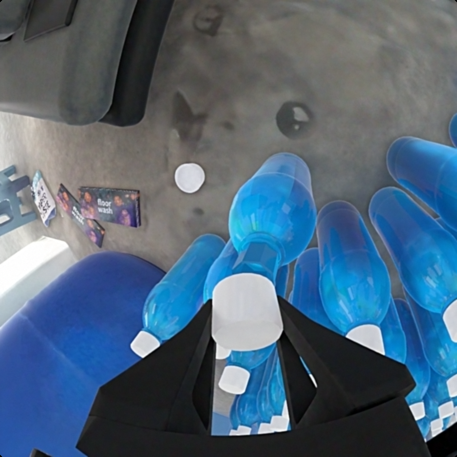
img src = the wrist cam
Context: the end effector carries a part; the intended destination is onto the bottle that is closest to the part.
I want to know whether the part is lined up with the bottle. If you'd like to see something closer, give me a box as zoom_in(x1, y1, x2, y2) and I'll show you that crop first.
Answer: zoom_in(180, 220, 340, 380)
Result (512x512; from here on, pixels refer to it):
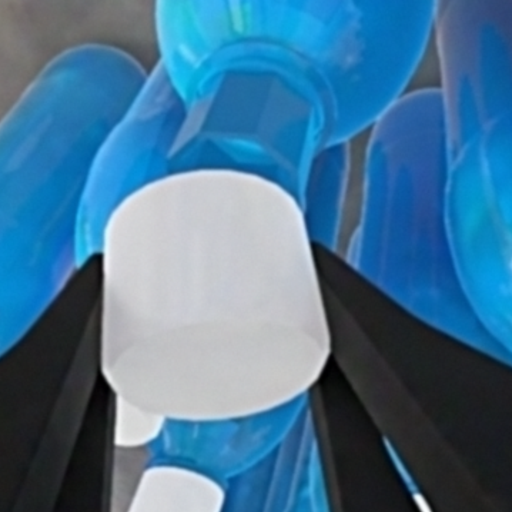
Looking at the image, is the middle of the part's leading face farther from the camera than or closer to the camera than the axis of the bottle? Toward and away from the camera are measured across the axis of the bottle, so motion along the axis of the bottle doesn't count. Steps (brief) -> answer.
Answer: Leading end at (204, 240), bottle at (232, 187)
Gap along the axis ≈ 17.7 mm
Pushed straight on, it lands at (230, 170)
Its miss has a component of 15.2 px closer to the camera
Scale that way ≈ 4.32 px/mm
Offset = 15.2 / 4.32 = 3.5 mm
=> closer
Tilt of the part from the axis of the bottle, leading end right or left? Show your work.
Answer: Leading end at (204, 240)
20 mm back along its center line: (215, 351)
If it were straight, that would be at (166, 338)
The difference has a component of 50.3 px right
At about 7.38 px/mm, that's 50.3 / 7.38 = 6.8 mm
Its back end leans asin(6.8 / 20) = 20° that way, so its leading end points left
=> left
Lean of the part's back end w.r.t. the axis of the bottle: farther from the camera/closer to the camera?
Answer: farther
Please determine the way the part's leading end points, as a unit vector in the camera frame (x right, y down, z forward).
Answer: [-0.03, -0.55, 0.83]
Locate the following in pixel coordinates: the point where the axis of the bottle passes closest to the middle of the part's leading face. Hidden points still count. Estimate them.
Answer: (207, 257)
